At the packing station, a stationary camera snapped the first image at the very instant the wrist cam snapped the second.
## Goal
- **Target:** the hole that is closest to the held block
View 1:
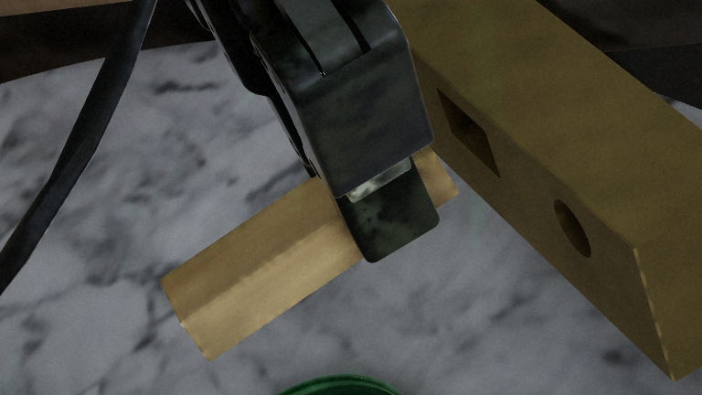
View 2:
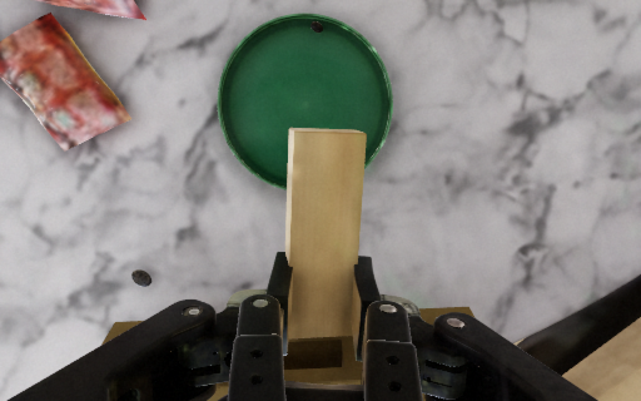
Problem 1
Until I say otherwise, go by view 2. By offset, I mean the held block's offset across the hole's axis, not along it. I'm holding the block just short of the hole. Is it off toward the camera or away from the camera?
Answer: It's off away from the camera.

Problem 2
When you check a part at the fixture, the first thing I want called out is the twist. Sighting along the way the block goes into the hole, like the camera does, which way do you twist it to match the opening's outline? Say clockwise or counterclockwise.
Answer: clockwise

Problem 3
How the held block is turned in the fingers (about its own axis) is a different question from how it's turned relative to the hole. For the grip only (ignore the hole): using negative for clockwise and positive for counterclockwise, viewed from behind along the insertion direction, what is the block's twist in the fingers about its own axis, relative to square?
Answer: 11°

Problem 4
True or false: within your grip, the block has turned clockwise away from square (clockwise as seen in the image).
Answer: False

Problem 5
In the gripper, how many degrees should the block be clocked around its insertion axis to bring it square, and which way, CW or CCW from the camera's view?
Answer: 11° CW

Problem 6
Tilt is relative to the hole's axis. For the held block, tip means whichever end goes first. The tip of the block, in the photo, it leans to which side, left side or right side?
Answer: left

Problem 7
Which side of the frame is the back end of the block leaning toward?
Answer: Right

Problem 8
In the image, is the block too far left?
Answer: No

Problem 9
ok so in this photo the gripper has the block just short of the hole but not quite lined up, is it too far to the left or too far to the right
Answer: too far to the right

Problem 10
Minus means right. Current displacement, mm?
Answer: -3 mm

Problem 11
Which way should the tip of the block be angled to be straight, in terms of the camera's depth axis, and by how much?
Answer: Away from the camera, 9°

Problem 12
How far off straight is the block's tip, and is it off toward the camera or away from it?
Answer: 9°, toward the camera
